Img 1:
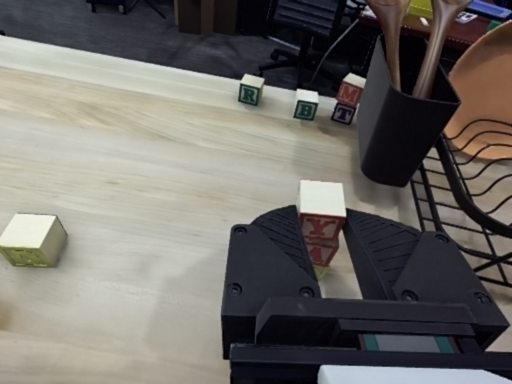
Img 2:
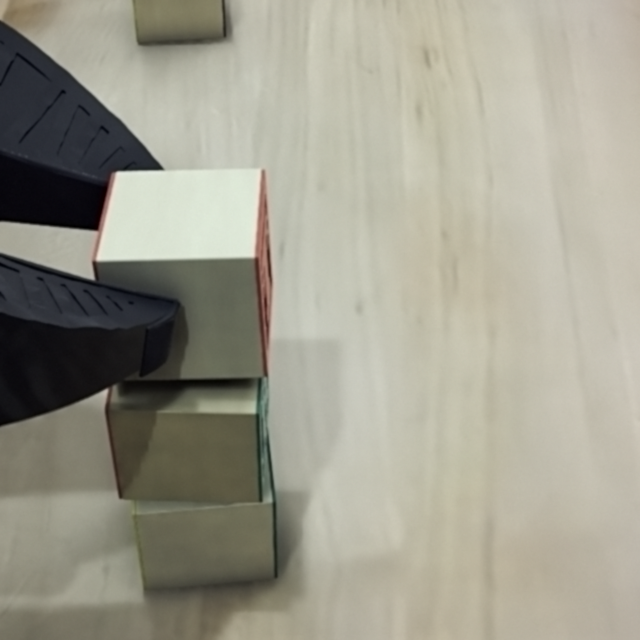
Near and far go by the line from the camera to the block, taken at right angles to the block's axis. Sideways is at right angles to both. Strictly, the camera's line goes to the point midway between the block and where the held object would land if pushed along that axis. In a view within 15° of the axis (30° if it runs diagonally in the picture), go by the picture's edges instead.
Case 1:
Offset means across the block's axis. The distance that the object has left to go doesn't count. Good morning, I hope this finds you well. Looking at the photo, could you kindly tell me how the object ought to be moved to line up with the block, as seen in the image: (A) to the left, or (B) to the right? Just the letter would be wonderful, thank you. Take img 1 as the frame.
B

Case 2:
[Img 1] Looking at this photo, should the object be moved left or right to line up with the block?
It should be moved right.

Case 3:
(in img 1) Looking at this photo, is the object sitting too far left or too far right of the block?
It's sitting too far left.

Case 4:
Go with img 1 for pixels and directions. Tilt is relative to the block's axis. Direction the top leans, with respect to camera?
Toward the camera.

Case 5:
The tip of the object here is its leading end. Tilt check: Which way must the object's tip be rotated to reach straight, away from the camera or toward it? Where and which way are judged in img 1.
The tip must be rotated 5° toward the camera.

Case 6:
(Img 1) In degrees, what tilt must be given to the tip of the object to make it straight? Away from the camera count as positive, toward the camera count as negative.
-5°

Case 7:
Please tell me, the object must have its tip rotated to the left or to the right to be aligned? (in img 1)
To the left.

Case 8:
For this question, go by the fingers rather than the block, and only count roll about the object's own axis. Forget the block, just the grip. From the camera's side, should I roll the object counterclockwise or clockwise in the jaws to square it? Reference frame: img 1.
counterclockwise
